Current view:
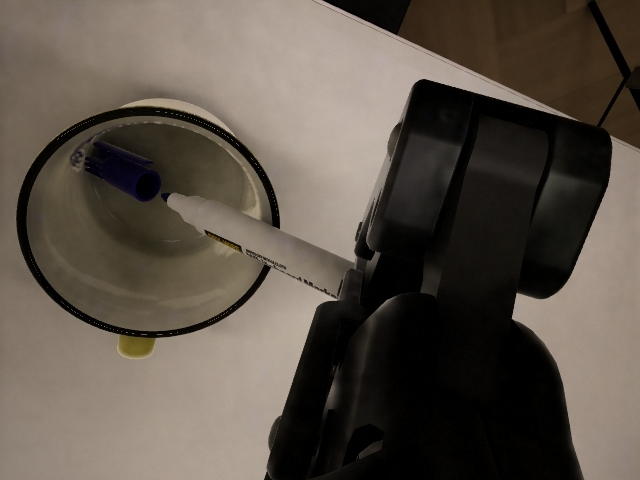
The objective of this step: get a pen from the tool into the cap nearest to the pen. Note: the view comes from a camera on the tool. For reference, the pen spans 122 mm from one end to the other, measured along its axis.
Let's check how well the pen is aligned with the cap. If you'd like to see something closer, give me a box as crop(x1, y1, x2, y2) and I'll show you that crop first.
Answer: crop(100, 130, 220, 250)
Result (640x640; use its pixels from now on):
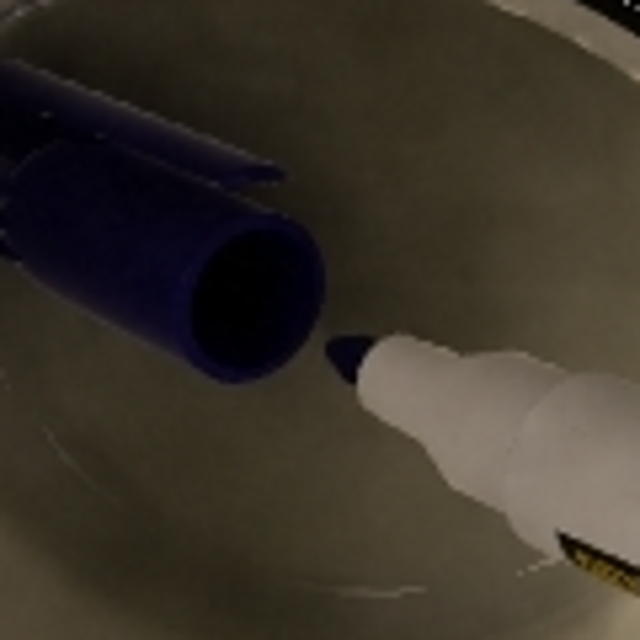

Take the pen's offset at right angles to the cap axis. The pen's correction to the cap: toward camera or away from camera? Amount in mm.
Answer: Away from camera, 3 mm.

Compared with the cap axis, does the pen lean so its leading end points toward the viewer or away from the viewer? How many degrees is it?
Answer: 0°
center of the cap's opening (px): [254, 299]
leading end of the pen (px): [331, 346]
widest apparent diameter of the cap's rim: 149 px
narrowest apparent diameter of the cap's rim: 117 px
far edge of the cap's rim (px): [306, 325]
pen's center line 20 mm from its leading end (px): [498, 424]
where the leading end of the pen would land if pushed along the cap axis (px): [229, 297]
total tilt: 0°
